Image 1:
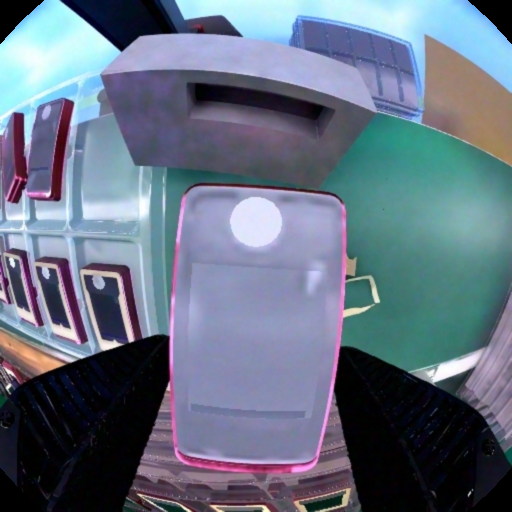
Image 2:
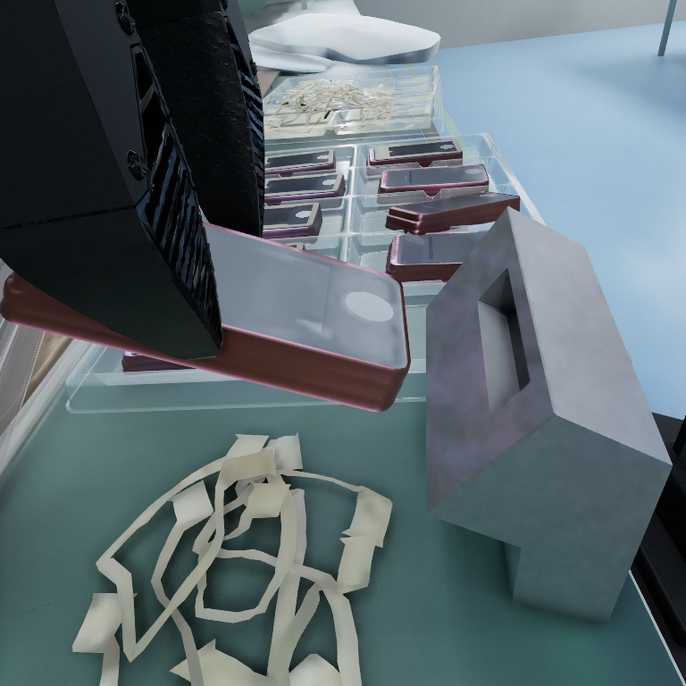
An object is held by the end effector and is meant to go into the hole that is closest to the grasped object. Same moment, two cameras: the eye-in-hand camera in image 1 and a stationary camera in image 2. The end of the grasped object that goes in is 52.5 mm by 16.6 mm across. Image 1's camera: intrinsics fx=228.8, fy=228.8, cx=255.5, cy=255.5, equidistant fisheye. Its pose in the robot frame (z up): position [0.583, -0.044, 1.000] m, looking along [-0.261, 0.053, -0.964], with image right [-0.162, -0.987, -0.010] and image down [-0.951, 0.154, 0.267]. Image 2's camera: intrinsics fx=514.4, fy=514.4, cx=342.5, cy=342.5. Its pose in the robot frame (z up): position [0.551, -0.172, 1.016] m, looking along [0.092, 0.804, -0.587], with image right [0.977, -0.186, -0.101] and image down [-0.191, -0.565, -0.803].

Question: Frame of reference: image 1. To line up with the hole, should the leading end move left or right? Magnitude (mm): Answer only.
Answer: left, 4.4 mm
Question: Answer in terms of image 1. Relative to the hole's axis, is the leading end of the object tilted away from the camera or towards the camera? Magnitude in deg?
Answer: towards, 10 degrees
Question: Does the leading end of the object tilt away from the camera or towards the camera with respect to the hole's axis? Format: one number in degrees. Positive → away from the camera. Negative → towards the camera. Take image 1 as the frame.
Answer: -10
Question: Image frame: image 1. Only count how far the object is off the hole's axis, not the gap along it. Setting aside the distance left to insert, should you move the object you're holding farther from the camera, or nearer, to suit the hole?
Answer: Nearer
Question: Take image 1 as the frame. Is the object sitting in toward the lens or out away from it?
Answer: out
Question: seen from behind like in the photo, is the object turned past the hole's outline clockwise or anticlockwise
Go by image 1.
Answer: anticlockwise
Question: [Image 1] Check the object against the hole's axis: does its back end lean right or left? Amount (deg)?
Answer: right, 1 degree
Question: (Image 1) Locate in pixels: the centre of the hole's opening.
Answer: x=259, y=109
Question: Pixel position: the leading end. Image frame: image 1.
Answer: x=264, y=194
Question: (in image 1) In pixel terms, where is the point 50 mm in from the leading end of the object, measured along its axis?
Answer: x=254, y=343
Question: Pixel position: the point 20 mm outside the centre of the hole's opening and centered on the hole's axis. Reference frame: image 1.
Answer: x=254, y=147
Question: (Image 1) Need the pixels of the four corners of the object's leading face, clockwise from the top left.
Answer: x=189, y=181, x=340, y=192, x=325, y=207, x=200, y=199
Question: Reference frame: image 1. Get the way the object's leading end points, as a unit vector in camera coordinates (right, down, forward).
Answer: [0.07, -0.99, 0.11]
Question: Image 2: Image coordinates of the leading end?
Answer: x=398, y=340
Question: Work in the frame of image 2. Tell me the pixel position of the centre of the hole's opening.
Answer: x=499, y=335
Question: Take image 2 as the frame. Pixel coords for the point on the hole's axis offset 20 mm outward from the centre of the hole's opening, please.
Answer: x=445, y=310
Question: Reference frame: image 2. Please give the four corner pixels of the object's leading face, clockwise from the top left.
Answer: x=403, y=280, x=413, y=369, x=392, y=413, x=387, y=319
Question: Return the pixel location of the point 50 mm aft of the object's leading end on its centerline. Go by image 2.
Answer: x=240, y=298
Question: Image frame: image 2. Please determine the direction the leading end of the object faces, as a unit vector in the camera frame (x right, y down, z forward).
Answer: [0.96, 0.25, 0.13]
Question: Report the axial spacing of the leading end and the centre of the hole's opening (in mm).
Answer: 28.6 mm
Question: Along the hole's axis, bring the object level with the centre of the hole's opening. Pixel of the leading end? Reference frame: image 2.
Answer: x=476, y=374
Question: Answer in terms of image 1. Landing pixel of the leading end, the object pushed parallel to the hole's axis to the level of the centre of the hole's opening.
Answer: x=268, y=136
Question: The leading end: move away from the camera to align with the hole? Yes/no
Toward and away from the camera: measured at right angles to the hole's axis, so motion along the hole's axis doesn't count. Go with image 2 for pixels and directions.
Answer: no
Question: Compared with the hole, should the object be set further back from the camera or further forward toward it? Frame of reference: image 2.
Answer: Further forward
